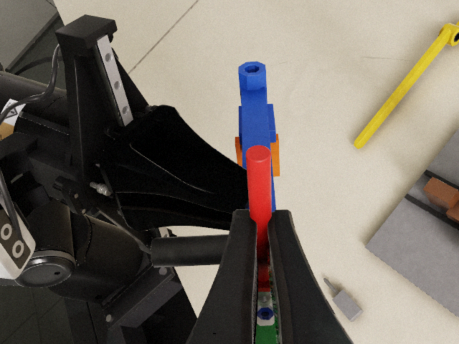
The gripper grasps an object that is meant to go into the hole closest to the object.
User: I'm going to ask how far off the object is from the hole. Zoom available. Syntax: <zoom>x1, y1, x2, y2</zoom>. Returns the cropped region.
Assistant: <zoom>190, 240, 290, 340</zoom>
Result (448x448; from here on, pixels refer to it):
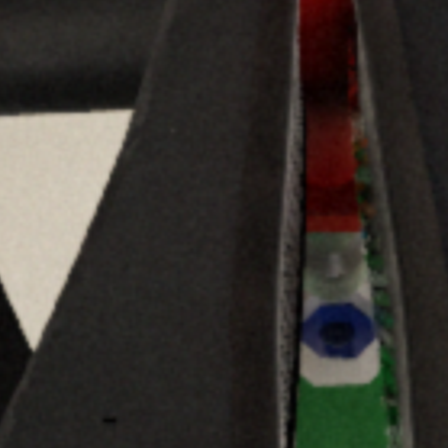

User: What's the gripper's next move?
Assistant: Shift the object 1.8 mm towards the camera. Then guide it straight in.

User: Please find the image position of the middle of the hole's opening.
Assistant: [337, 323]

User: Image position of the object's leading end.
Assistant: [332, 286]

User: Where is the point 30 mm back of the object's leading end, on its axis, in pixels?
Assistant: [324, 87]

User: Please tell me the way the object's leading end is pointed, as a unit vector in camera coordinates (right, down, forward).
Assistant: [0.07, 0.71, 0.70]

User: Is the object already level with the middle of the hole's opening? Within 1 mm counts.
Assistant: no

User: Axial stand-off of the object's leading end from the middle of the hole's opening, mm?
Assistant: 3.0 mm

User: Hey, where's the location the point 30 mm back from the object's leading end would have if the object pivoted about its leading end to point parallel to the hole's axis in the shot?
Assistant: [319, 90]

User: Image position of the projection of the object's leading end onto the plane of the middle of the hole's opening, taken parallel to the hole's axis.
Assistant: [333, 303]
